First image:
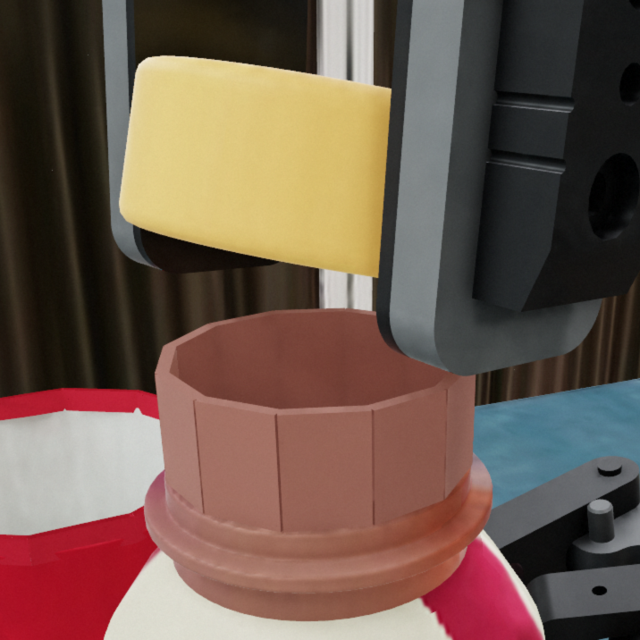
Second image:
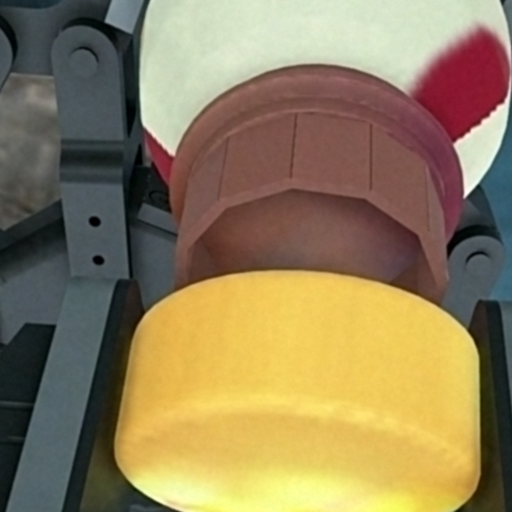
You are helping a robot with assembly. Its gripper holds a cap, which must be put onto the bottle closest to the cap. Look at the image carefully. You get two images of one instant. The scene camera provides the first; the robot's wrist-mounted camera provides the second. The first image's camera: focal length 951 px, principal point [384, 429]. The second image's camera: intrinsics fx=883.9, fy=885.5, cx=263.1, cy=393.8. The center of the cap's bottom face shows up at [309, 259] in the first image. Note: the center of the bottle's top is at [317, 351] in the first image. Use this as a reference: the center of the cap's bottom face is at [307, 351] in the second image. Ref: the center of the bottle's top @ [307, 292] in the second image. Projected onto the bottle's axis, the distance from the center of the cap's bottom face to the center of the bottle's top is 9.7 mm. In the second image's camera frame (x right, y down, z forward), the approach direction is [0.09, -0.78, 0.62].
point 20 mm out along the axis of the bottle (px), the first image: [313, 154]
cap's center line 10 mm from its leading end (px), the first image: [325, 158]
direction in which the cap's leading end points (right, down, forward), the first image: [-0.18, 0.95, 0.24]
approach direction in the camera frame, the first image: [-0.01, 0.91, 0.41]
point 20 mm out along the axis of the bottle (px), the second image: [296, 425]
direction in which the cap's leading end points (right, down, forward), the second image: [0.08, -0.91, 0.42]
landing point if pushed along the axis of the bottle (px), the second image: [311, 290]
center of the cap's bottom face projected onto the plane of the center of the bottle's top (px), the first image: [311, 350]
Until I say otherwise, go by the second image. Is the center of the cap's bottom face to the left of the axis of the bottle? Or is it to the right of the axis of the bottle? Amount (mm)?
0.5 mm right
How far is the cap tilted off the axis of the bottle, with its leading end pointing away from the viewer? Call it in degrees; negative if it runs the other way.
-14
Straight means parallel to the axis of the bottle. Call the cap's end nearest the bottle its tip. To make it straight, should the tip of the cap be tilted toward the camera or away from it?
The tip should be tilted 14° away from the camera.
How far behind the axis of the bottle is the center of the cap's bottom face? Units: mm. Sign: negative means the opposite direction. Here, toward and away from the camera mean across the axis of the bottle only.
-0.4
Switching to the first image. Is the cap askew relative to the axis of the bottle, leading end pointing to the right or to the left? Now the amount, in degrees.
11° left
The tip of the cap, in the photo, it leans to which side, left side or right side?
left
